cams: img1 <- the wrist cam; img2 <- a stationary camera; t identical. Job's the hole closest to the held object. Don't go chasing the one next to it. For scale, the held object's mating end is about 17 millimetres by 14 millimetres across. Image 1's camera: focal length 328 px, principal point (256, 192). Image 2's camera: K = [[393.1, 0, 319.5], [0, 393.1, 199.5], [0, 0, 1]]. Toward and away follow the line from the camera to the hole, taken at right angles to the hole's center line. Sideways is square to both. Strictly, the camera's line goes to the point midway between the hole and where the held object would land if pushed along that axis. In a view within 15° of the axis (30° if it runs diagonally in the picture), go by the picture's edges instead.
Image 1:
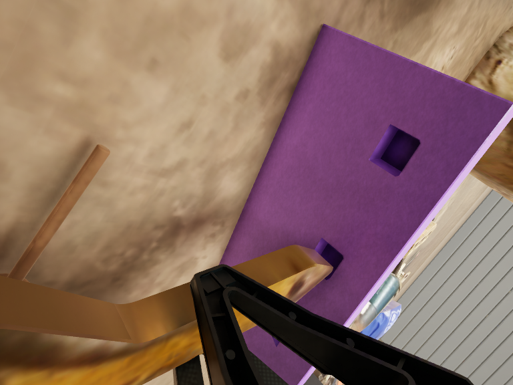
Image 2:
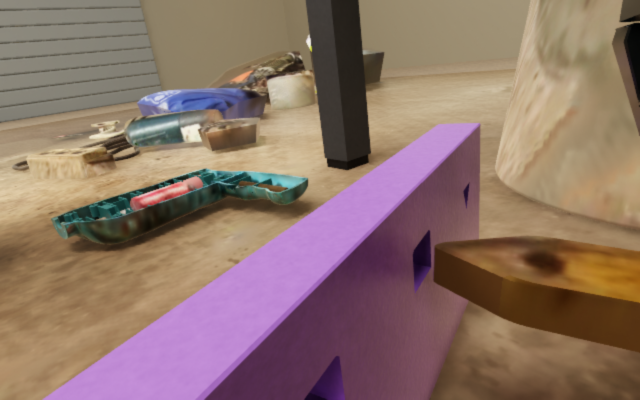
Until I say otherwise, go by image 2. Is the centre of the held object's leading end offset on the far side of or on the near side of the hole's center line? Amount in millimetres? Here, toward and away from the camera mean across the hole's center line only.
Near side, 2.6 mm

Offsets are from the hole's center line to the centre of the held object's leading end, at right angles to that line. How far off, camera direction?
2.6 mm too close to the camera.

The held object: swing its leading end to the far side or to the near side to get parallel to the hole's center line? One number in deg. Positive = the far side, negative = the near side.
5

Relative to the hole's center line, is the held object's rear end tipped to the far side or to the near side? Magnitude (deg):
Far side, 5°
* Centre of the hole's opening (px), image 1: (324, 259)
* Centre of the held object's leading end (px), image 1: (324, 260)
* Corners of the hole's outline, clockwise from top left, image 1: (321, 237), (344, 256), (327, 281), (306, 262)
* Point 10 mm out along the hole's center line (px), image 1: (314, 264)
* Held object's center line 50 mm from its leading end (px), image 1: (254, 292)
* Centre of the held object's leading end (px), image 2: (433, 261)
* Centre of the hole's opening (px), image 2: (422, 260)
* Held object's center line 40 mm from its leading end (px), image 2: (578, 287)
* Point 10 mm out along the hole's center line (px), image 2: (452, 264)
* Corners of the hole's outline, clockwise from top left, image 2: (430, 228), (431, 267), (414, 294), (412, 251)
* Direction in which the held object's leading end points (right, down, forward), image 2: [-0.89, -0.11, 0.45]
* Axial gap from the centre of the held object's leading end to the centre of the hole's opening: 4.5 mm
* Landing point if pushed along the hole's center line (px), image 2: (420, 259)
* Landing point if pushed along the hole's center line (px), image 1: (328, 258)
